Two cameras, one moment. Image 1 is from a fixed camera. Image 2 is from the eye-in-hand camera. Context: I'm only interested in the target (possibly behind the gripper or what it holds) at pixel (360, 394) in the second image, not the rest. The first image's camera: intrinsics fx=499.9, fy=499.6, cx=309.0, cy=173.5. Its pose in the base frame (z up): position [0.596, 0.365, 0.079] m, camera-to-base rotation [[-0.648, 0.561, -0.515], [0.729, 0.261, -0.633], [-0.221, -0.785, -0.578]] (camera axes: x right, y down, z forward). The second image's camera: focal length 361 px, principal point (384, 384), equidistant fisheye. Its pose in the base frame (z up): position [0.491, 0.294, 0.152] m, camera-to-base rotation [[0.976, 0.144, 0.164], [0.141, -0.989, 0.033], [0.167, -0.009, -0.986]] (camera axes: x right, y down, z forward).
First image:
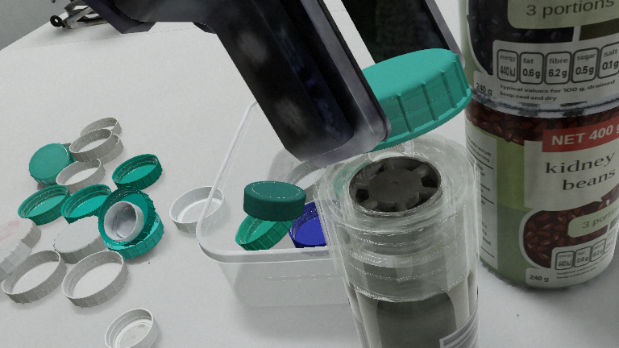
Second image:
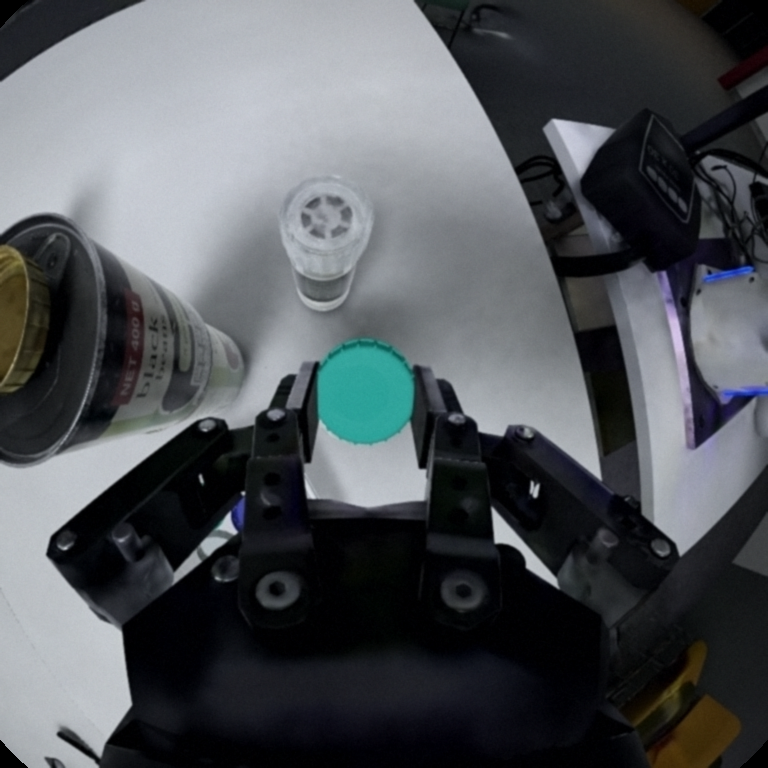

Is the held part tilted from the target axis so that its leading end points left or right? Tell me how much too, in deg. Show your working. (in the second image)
Leading end at (364, 389)
10 mm back along its center line: (364, 397)
If it were straight, that would be at (367, 389)
The difference has a component of 2.9 px left
At about 2.69 px/mm, that's 2.9 / 2.69 = 1.1 mm
Its rear end leans asin(1.1 / 10) = 6° that way, so its leading end points right
Answer: Right, 6°

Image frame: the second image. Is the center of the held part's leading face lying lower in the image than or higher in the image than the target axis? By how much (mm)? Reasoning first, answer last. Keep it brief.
Leading end at (364, 389), target at (360, 394)
Gap along the axis ≈ 19.0 mm
Pushed straight on, it lands at (359, 389)
Its miss has a component of 5.4 px toward the top of the picture
Scale that way ≈ 2.23 px/mm
Offset = 5.4 / 2.23 = 2.4 mm
Answer: Higher, 2.4 mm

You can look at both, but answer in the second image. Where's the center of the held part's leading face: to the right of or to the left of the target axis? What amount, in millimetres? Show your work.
Leading end at (364, 389), target at (360, 394)
Gap along the axis ≈ 19.0 mm
Pushed straight on, it lands at (359, 389)
Its miss has a component of 0.8 px left
Scale that way ≈ 2.22 px/mm
Offset = 0.8 / 2.22 = 0.4 mm
Answer: Left, 0.4 mm

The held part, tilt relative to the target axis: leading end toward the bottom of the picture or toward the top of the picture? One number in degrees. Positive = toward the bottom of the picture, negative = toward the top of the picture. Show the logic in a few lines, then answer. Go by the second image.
Leading end at (364, 389)
10 mm back along its center line: (364, 397)
If it were straight, that would be at (367, 389)
The difference has a component of 7.7 px toward the bottom of the picture
At about 2.71 px/mm, that's 7.7 / 2.71 = 2.8 mm
Its rear end leans asin(2.8 / 10) = 16° that way, so its leading end points toward the top of the picture
Answer: -16
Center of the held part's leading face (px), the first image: (392, 118)
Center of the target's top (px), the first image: (392, 175)
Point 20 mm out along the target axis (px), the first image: (383, 115)
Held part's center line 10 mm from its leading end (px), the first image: (379, 83)
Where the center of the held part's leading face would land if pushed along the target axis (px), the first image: (401, 175)
